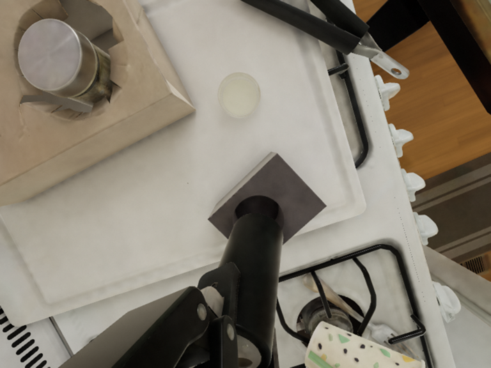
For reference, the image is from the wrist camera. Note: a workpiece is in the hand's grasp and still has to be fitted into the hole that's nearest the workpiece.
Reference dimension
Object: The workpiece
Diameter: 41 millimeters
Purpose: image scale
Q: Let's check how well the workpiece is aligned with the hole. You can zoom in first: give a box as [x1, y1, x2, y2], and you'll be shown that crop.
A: [130, 140, 330, 340]
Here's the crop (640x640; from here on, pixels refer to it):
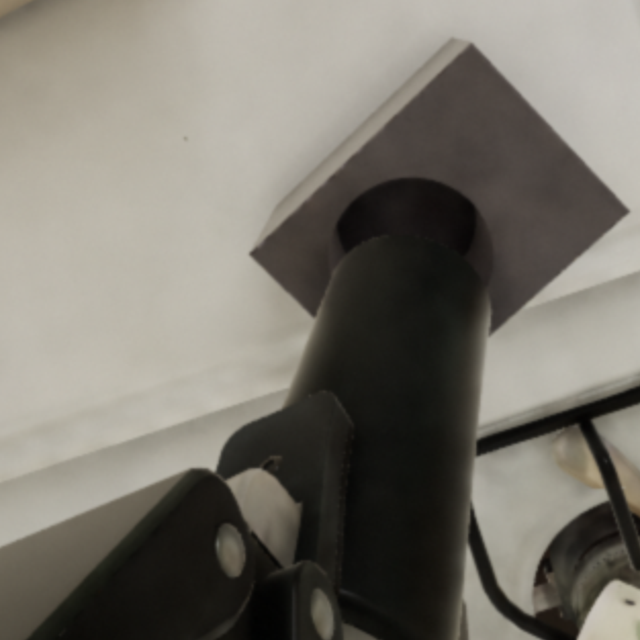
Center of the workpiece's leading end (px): [408, 304]
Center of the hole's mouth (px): [411, 258]
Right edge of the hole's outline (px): [493, 249]
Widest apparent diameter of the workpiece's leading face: 164 px
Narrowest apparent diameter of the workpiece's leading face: 133 px
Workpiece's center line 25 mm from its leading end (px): [391, 370]
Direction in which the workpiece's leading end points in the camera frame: [0.19, -0.40, 0.90]
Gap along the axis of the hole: 15 mm
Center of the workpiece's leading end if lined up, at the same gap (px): [413, 276]

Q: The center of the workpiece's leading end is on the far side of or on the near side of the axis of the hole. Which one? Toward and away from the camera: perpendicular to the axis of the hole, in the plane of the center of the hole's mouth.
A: Far side

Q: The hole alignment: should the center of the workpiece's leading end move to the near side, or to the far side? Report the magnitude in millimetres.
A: 7 mm to the near side

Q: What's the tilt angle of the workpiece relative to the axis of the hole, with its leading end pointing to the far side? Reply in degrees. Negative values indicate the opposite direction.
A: -14

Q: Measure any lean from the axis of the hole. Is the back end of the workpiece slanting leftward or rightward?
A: It slants leftward.

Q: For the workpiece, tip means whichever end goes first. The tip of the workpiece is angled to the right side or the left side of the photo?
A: It is angled to the right side.
